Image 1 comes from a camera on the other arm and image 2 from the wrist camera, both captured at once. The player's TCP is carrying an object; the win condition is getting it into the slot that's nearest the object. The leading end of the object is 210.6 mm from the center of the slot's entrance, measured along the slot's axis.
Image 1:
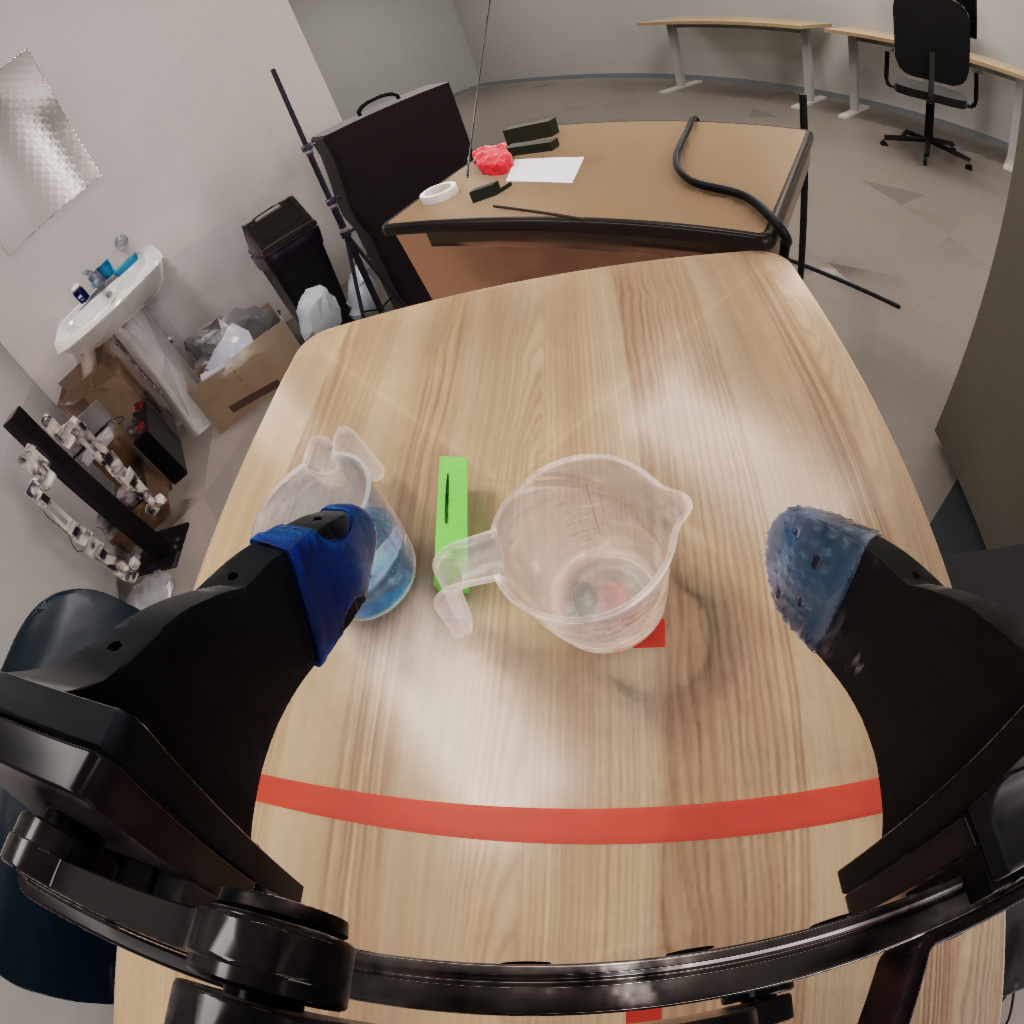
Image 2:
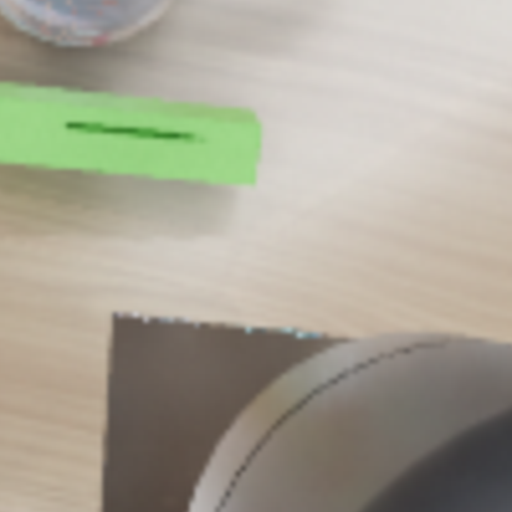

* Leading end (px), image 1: (468, 166)
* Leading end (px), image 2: (234, 325)
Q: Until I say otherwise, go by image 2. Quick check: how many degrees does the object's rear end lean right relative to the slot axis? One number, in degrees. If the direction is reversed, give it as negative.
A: -1
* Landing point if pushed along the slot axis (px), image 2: (161, 119)
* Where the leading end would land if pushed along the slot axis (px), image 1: (439, 488)
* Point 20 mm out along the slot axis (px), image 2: (139, 144)
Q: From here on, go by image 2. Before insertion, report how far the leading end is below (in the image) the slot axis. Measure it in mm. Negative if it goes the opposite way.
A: -4.0
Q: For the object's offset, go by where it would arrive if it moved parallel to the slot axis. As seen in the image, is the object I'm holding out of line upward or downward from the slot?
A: upward
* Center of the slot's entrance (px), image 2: (136, 132)
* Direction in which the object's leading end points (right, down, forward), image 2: [-0.09, -0.05, 0.99]
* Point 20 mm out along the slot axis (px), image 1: (448, 476)
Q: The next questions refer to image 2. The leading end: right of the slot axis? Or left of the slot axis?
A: Right
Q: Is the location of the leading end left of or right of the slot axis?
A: Right
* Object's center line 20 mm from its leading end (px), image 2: (245, 362)
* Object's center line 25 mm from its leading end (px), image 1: (474, 114)
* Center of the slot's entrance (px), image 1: (447, 497)
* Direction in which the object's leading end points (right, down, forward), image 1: [-0.13, 0.63, 0.76]
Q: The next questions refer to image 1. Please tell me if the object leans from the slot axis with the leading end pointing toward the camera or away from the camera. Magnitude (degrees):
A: 1° away
